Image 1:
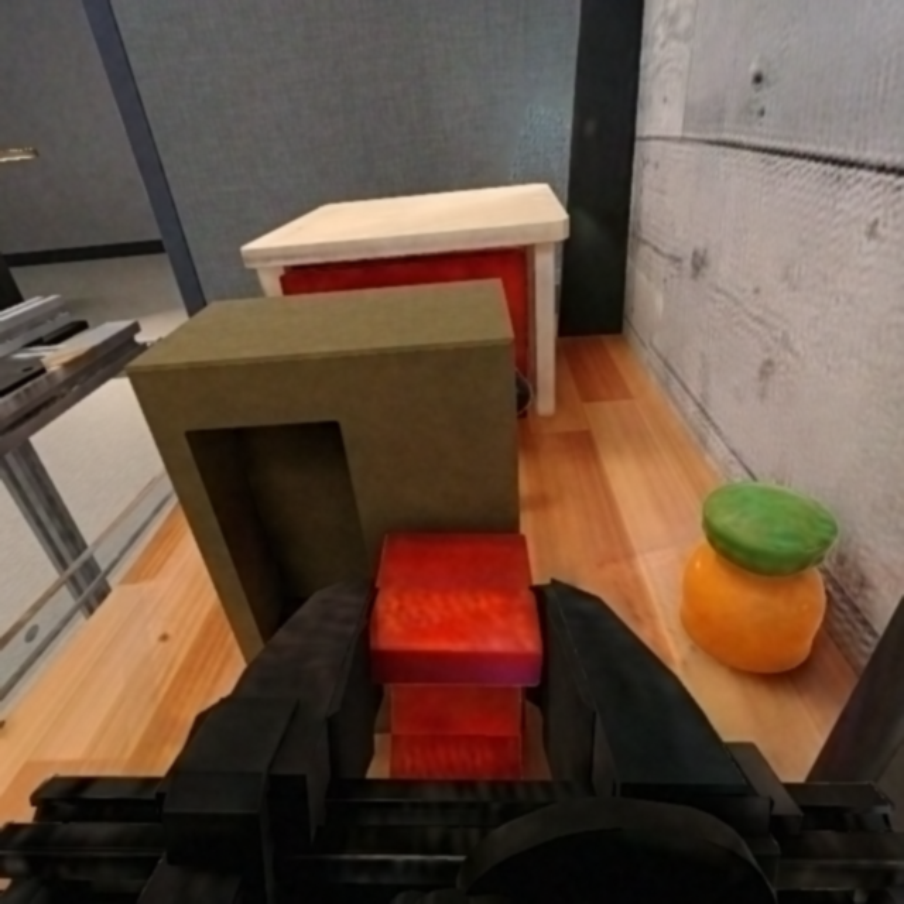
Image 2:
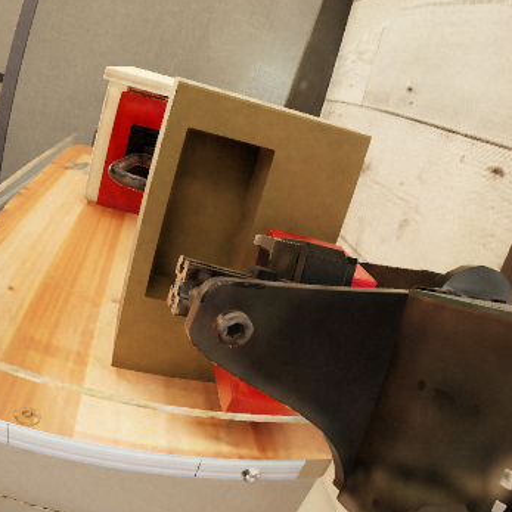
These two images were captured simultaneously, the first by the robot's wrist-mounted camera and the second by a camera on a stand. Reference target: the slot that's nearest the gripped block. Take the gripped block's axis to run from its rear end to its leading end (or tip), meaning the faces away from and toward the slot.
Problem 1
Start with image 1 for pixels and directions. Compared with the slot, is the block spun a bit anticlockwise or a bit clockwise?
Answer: clockwise

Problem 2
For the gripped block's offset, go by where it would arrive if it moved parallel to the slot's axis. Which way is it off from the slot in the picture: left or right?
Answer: Right

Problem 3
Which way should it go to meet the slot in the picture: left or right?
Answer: Left

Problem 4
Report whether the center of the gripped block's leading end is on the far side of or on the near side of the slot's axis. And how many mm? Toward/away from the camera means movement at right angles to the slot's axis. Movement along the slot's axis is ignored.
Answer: 15.9 mm to the far side

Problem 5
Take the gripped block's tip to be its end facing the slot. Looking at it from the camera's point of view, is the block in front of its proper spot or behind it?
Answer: behind

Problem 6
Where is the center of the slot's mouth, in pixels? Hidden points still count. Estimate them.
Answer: (297, 552)

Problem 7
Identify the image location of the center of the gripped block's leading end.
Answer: (456, 632)

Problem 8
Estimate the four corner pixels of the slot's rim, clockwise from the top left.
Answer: (183, 430), (338, 420), (386, 647), (266, 652)

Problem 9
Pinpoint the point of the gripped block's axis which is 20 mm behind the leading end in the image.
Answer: (455, 711)

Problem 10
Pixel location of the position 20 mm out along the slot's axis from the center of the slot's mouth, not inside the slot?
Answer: (269, 625)

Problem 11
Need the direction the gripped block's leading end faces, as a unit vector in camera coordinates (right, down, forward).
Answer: [0.02, -0.52, 0.86]

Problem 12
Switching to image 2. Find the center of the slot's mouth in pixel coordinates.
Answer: (207, 227)

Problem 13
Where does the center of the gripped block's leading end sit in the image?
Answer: (274, 308)

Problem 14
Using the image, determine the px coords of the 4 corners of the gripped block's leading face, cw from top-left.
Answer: (269, 225), (340, 245), (279, 374), (211, 363)

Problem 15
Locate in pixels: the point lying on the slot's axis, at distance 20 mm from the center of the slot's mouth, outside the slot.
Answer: (214, 252)

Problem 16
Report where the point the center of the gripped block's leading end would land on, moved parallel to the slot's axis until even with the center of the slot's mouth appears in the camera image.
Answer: (274, 306)

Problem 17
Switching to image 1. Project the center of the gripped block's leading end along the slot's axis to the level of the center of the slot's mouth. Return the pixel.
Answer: (456, 629)

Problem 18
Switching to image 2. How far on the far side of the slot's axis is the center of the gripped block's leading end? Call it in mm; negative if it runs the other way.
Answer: 39.3
